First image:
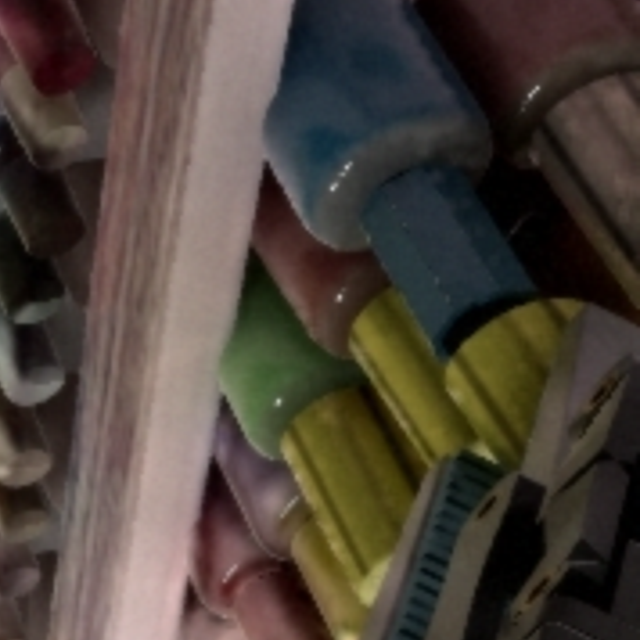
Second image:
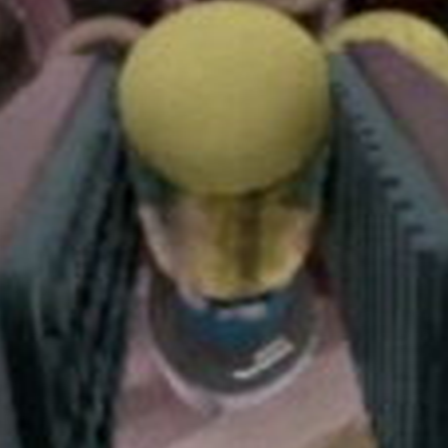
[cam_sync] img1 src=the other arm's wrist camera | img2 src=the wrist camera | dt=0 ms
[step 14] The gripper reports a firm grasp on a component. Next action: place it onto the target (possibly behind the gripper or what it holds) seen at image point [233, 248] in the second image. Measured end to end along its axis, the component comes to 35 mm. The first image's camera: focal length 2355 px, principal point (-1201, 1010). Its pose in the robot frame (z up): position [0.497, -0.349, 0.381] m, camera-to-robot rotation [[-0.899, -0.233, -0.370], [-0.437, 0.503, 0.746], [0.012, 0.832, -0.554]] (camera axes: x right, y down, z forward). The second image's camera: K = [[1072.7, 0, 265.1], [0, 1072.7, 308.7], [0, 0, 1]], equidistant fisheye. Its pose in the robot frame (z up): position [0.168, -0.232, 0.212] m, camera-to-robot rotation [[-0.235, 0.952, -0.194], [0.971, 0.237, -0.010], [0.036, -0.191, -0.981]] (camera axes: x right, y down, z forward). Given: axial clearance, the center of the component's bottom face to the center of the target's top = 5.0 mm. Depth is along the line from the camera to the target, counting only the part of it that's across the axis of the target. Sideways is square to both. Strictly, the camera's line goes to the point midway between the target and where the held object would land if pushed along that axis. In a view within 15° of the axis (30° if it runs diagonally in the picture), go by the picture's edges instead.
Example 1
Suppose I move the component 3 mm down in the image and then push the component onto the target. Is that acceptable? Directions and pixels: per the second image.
Not yet. Swing the component's back end 4° down in the image, pivoting on its leading end. Then make that move, and slide it straight on.
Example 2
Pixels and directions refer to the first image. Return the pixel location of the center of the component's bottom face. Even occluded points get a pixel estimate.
(516, 349)
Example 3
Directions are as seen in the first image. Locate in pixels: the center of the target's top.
(487, 327)
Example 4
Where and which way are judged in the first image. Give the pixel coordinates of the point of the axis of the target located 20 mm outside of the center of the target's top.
(539, 413)
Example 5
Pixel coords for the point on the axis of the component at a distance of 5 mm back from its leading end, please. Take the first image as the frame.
(531, 370)
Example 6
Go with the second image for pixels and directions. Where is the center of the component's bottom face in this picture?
(229, 217)
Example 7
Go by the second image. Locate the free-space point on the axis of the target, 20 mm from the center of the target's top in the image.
(234, 203)
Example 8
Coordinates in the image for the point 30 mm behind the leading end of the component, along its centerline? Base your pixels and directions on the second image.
(226, 114)
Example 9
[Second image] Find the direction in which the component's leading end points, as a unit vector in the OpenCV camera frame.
[-0.02, 0.25, 0.97]
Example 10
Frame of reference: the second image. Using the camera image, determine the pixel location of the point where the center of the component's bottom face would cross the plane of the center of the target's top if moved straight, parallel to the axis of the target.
(229, 228)
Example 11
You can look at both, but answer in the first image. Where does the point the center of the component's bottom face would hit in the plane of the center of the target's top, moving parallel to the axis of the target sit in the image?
(503, 328)
